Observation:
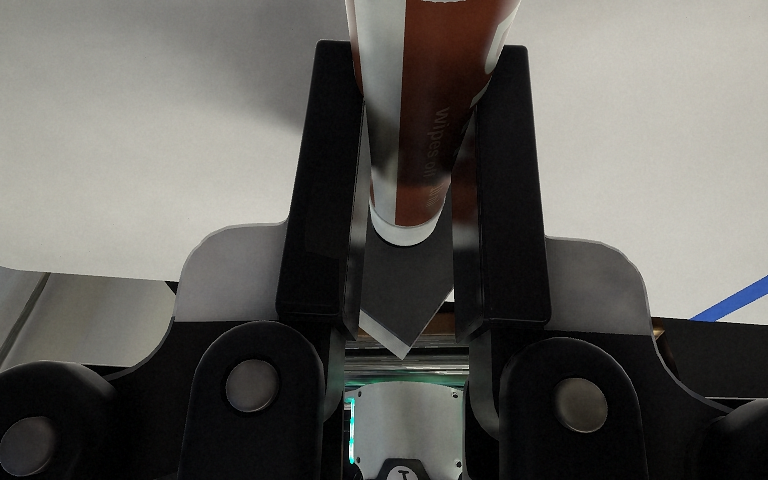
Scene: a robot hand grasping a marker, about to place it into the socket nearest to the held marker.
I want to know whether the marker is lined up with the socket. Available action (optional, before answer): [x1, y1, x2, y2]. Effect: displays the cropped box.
[220, 0, 530, 310]
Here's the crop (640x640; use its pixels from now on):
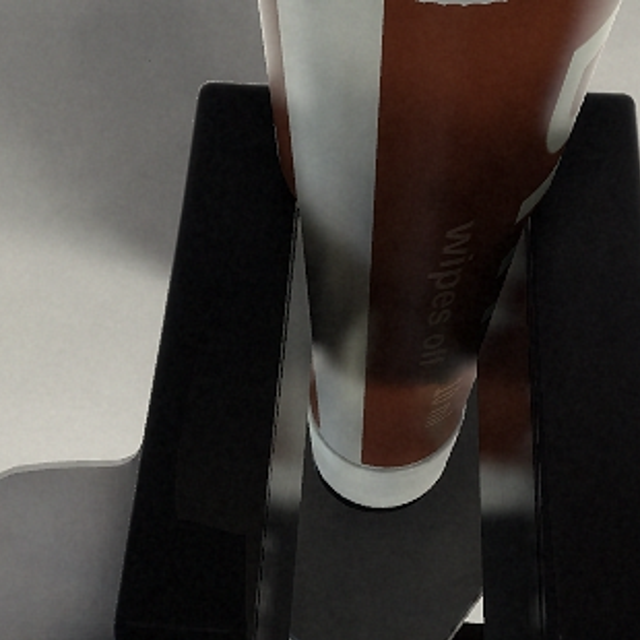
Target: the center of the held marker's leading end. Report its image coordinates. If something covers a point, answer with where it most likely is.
[380, 441]
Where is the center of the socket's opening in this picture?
[377, 451]
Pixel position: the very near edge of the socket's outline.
[371, 512]
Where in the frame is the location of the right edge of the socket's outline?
[442, 458]
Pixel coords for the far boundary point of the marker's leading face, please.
[387, 377]
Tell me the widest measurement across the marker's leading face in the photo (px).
137 px
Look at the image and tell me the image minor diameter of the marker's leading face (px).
130 px
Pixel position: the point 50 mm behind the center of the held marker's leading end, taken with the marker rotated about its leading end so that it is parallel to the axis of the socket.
[409, 181]
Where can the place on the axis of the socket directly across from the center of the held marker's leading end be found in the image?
[381, 417]
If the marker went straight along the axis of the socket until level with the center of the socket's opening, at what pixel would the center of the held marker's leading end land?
[377, 474]
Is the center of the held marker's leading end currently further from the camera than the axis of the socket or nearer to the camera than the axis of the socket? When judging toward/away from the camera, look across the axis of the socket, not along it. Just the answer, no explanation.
Nearer
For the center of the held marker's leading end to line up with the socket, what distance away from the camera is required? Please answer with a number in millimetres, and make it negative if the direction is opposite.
+3.6
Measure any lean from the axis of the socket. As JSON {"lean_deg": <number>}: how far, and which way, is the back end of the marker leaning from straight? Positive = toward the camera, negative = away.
{"lean_deg": 6}
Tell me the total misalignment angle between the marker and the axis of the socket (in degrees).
6 deg
